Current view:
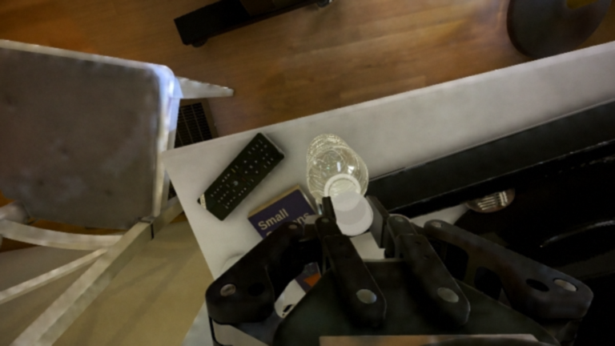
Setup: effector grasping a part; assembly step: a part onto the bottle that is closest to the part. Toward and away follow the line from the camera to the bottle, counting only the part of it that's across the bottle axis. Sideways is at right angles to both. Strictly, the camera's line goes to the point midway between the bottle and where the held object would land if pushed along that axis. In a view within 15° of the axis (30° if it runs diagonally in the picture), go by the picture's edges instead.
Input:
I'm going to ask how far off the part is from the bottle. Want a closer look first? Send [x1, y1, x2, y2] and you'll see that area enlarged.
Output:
[290, 150, 390, 250]
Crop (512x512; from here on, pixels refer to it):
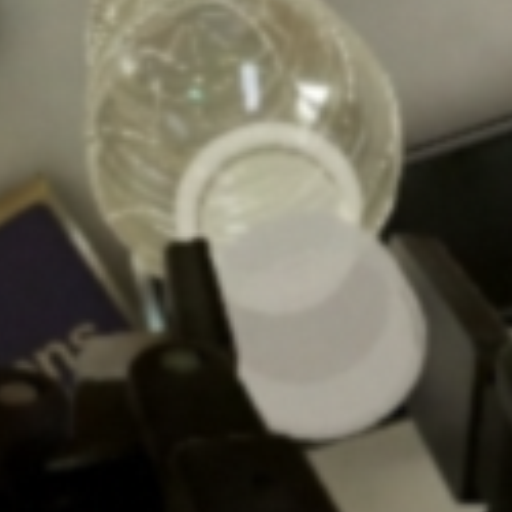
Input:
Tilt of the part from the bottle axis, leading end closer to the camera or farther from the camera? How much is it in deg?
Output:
0 degrees
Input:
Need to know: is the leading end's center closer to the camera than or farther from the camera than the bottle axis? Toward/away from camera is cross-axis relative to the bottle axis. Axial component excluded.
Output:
Farther
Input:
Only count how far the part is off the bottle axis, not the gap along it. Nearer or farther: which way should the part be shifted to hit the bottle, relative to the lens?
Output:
Nearer
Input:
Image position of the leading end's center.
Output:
(302, 305)
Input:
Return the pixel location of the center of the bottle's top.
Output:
(281, 246)
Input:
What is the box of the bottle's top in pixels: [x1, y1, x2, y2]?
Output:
[206, 175, 357, 314]
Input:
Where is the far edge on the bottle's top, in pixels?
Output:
(307, 309)
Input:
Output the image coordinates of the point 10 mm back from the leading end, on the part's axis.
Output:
(316, 337)
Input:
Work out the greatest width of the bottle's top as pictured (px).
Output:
153 px
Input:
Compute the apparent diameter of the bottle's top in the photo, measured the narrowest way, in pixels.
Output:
138 px
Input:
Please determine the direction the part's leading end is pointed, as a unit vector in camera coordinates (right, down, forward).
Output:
[0.00, -0.28, 0.96]
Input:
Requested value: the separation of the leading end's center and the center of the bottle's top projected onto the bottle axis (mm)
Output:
17 mm
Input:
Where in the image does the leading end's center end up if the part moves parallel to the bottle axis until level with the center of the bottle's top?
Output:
(284, 258)
